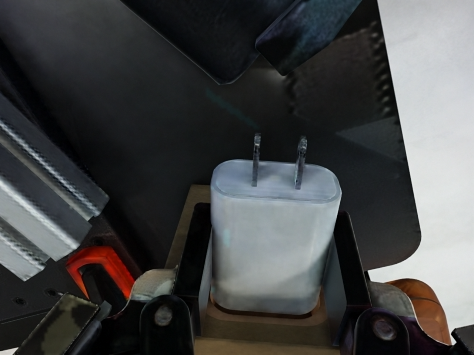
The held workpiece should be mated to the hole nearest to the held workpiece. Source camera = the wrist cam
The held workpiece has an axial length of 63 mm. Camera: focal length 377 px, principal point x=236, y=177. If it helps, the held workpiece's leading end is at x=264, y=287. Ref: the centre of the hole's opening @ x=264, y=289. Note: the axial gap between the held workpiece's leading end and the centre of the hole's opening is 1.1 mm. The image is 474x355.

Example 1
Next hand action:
It's lined up and straight, so slide it straight in.
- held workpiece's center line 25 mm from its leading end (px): x=269, y=235
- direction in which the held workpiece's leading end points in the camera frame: [-0.04, 0.85, 0.53]
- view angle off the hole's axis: 43°
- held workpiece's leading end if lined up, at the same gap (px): x=264, y=287
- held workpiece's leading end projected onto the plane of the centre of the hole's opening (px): x=263, y=289
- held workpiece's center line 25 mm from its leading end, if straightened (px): x=268, y=234
